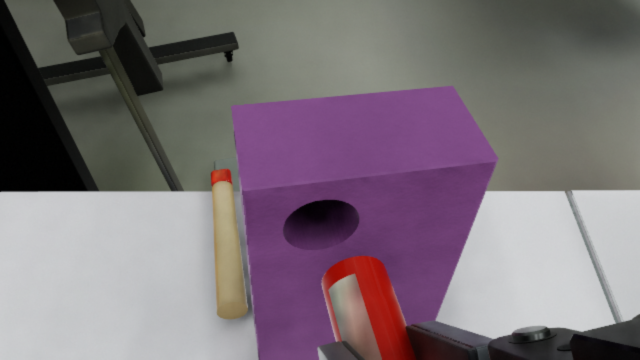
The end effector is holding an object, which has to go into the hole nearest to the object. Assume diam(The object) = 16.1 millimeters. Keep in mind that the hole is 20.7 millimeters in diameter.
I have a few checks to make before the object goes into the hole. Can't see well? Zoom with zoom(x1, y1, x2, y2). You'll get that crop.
zoom(200, 80, 480, 360)
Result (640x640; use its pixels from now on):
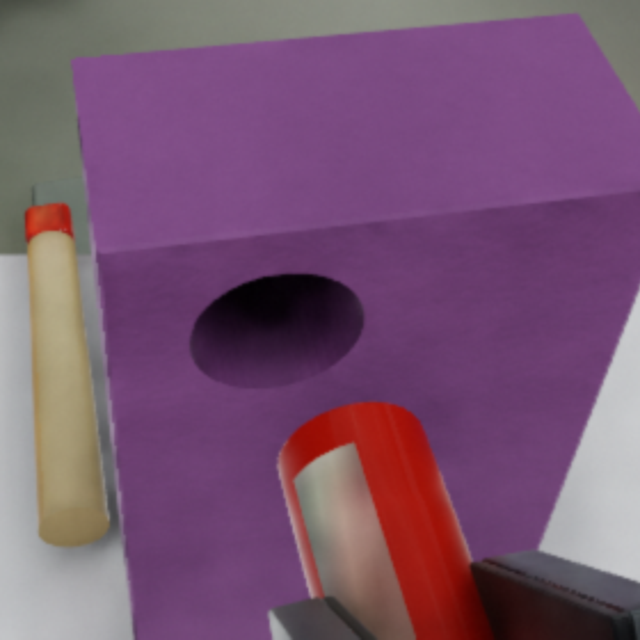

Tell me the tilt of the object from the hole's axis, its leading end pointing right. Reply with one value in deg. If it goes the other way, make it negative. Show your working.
Leading end at (350, 449)
20 mm back along its center line: (403, 617)
If it were straight, that would be at (400, 623)
The difference has a component of 4.0 px right
At about 10.49 px/mm, that's 4.0 / 10.49 = 0.4 mm
Its rear end leans asin(0.4 / 20) = 1° that way, so its leading end points left
So: -1

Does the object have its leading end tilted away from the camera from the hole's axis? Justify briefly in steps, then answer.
If it were straight, the object would be seen about 58° from end-on
It's seen about 55° from end-on
Its rear end leans 58 - 55 = 3° towards the camera, so its leading end points away from the camera
So: yes

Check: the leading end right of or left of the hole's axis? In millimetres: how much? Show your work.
Leading end at (350, 449), hole at (277, 333)
Gap along the axis ≈ 17.1 mm
Pushed straight in, it lands at (315, 327)
Its miss has a component of 38.8 px right
Scale that way ≈ 8.59 px/mm
Offset = 38.8 / 8.59 = 4.5 mm
So: right, 4.5 mm

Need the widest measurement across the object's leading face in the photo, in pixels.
151 px

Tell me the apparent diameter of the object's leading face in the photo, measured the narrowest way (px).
88 px

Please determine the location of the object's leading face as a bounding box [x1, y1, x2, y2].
[276, 399, 423, 494]

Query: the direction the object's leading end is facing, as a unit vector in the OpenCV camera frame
[-0.20, -0.67, 0.72]

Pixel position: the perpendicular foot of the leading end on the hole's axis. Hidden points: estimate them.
(309, 456)
